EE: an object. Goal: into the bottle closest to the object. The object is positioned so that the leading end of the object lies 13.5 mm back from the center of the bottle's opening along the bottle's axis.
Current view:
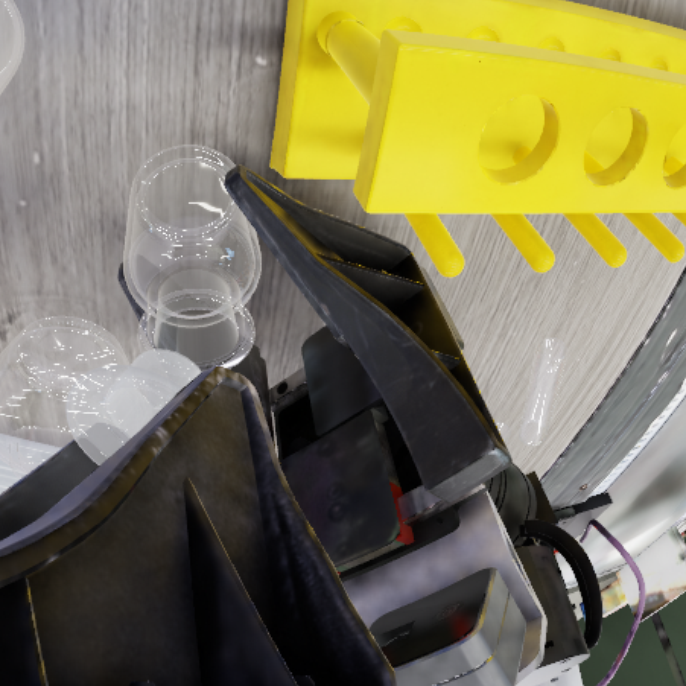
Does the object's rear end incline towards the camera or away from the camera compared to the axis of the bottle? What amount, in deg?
11 deg towards
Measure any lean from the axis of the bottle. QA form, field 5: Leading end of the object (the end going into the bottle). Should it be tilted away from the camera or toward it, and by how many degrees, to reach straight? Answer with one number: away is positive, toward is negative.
-11°
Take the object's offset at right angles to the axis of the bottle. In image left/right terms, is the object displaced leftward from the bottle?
Yes
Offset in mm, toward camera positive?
-1 mm
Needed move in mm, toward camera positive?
1 mm
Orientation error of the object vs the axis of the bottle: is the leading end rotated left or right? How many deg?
20 deg right
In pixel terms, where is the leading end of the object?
(168, 381)
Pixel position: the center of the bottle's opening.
(196, 341)
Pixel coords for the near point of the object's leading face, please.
(169, 349)
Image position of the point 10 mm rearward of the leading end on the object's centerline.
(155, 405)
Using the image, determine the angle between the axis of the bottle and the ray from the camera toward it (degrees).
46
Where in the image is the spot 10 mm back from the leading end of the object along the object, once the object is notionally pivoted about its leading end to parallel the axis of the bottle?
(168, 411)
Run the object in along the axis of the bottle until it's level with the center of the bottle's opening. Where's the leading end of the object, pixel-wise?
(168, 345)
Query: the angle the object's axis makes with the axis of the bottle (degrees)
22
